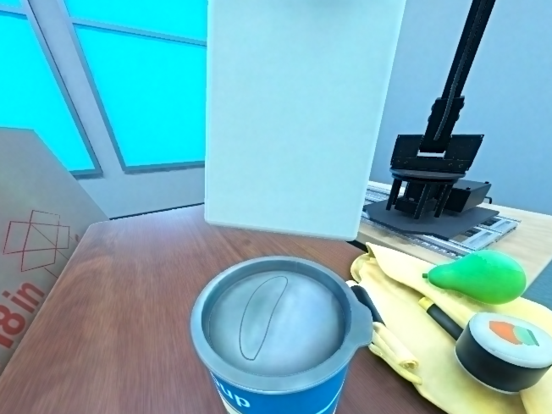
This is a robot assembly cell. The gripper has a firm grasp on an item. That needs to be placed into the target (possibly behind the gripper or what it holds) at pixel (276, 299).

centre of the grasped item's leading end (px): [282, 210]
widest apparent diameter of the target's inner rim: 149 px
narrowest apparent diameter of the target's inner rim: 115 px
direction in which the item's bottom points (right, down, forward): [-0.09, 0.86, 0.49]
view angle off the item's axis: 70°
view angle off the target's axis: 45°
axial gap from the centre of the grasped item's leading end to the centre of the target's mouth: 0.038 m
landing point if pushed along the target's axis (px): [283, 299]
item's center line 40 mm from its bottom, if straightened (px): [281, 30]

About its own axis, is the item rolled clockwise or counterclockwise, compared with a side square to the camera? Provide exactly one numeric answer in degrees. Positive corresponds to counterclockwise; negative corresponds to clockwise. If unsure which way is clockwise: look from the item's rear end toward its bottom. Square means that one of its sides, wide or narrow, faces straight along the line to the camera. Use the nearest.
-1

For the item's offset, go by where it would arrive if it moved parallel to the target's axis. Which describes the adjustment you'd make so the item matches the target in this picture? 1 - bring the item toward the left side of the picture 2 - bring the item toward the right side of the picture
1

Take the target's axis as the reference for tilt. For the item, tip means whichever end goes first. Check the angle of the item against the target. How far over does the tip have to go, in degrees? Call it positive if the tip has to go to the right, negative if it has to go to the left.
+7°

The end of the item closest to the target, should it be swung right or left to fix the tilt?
It should be swung right.
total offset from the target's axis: 0.003 m
